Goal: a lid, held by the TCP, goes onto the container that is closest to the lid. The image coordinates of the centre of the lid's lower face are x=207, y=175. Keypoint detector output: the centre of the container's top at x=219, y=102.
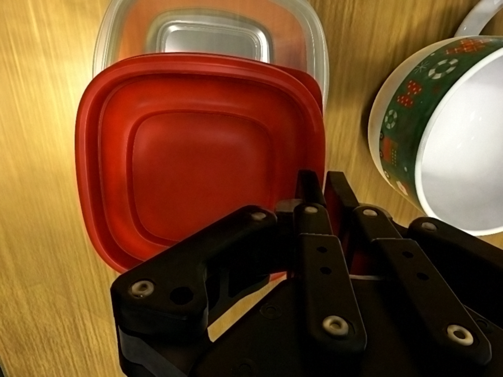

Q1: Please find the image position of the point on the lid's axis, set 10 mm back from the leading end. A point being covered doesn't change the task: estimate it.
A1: x=205, y=183

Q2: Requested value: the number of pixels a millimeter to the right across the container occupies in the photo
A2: 2.0

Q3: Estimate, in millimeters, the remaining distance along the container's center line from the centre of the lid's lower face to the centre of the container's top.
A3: Unclear when looking along the axis: about 16 to 36 mm. A look from the side would help.

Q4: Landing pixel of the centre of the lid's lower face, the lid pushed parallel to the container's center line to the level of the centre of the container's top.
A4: x=204, y=161

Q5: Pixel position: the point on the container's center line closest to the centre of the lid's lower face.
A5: x=223, y=111

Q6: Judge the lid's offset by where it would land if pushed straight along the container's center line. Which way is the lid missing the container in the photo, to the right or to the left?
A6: It's missing it to the left.

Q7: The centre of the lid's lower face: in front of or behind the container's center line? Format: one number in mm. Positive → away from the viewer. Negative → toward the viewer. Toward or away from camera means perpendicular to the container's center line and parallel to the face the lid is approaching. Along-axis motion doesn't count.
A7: 28

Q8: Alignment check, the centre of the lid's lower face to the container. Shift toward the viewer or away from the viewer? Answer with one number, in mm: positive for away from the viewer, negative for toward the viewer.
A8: -28

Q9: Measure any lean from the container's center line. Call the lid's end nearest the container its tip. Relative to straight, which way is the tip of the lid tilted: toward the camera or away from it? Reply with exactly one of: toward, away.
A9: away
